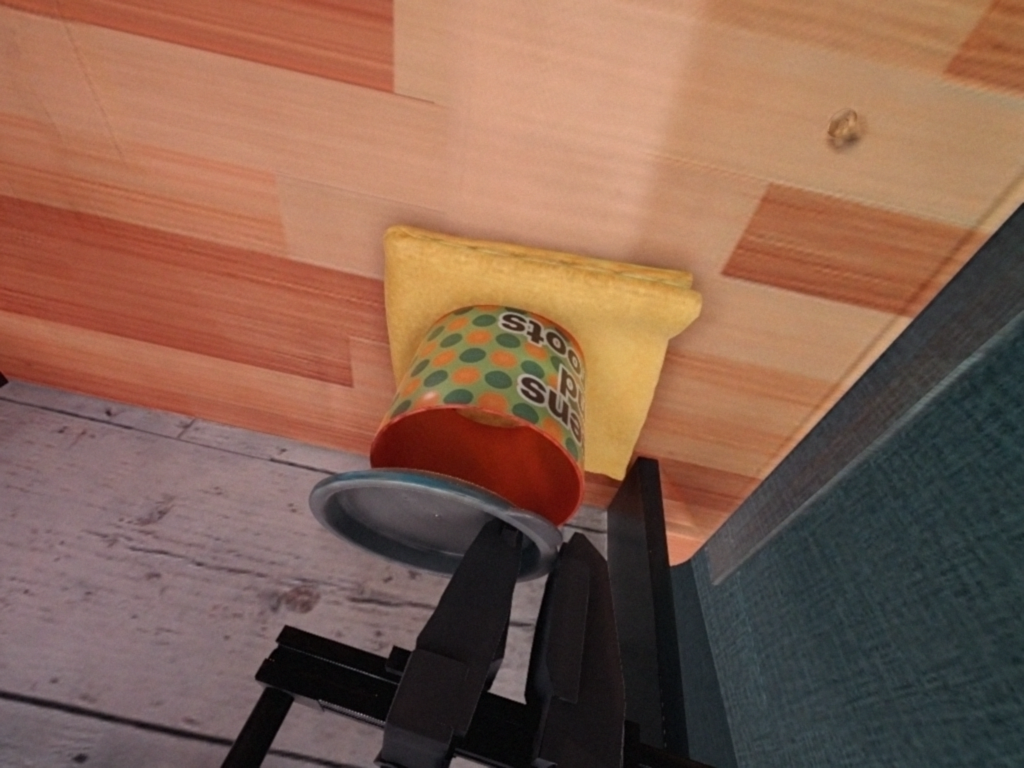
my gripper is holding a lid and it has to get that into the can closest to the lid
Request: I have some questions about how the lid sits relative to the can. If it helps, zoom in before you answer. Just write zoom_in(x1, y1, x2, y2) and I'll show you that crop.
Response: zoom_in(130, 258, 640, 768)
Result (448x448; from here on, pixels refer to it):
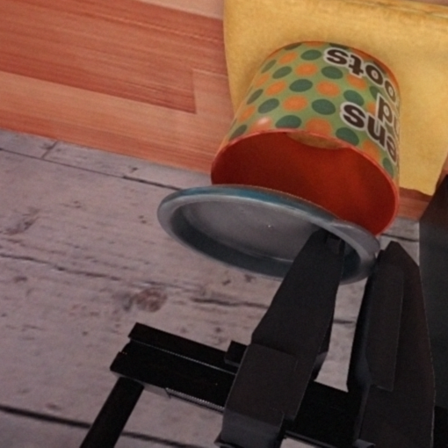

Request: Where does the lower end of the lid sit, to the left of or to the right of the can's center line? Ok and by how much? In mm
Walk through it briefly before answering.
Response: Leading end at (271, 227), can at (302, 198)
Gap along the axis ≈ 12.9 mm
Pushed straight in, it lands at (281, 193)
Its miss has a component of 21.6 px to the left
Scale that way ≈ 2.98 px/mm
Offset = 21.6 / 2.98 = 7.2 mm
Answer: 7.2 mm left

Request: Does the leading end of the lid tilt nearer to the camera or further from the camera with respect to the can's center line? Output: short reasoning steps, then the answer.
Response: If it were straight, the lid would be seen about 60° from end-on
It's seen about 69° from end-on
Its back end leans 69 - 60 = 9° further from the camera, so its leading end points nearer to the camera
Answer: Nearer

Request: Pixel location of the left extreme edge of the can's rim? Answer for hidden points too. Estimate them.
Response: (212, 174)

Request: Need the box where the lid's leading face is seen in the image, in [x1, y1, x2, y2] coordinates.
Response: [183, 180, 360, 261]

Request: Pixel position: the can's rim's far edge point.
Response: (289, 242)

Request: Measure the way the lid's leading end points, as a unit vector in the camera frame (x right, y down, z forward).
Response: [0.18, -0.76, 0.63]

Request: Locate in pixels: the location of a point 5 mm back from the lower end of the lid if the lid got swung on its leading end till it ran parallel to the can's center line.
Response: (267, 241)

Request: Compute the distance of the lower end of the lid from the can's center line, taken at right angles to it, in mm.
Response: 7.3
